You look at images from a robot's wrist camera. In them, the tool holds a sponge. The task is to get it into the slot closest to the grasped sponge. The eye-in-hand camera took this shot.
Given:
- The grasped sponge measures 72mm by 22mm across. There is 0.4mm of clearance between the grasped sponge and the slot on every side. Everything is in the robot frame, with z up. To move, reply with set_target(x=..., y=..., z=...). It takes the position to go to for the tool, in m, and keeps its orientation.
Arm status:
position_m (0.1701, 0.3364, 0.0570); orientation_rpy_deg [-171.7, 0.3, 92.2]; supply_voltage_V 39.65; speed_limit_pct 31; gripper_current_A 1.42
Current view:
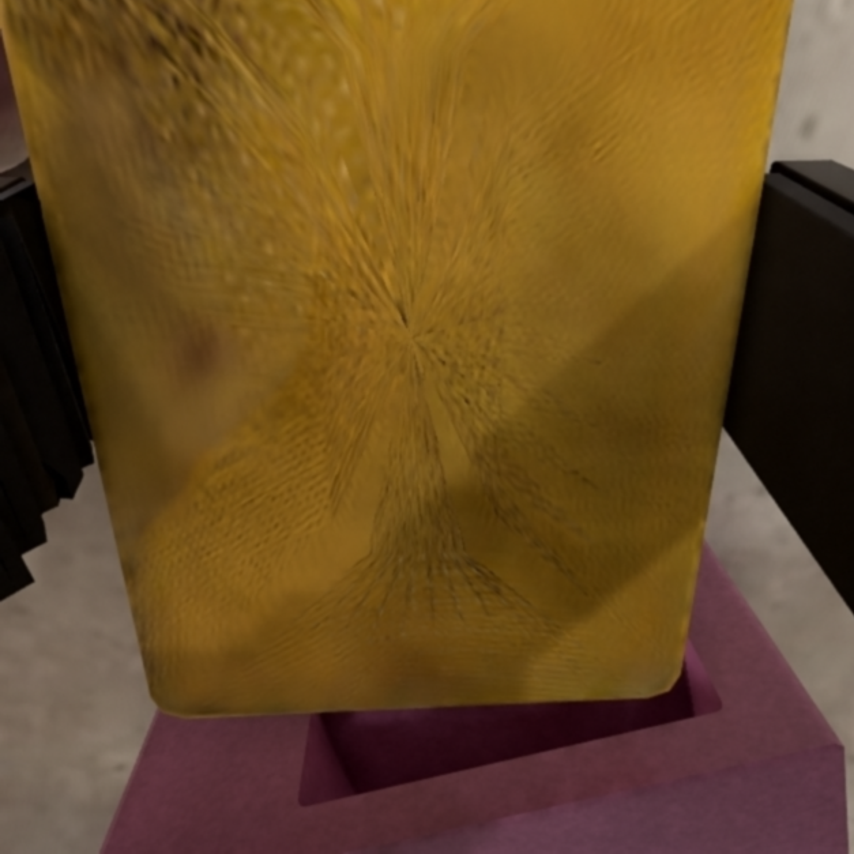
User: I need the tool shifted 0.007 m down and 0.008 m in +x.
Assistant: set_target(x=0.1781, y=0.3364, z=0.0500)

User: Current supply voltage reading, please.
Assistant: 39.65 V
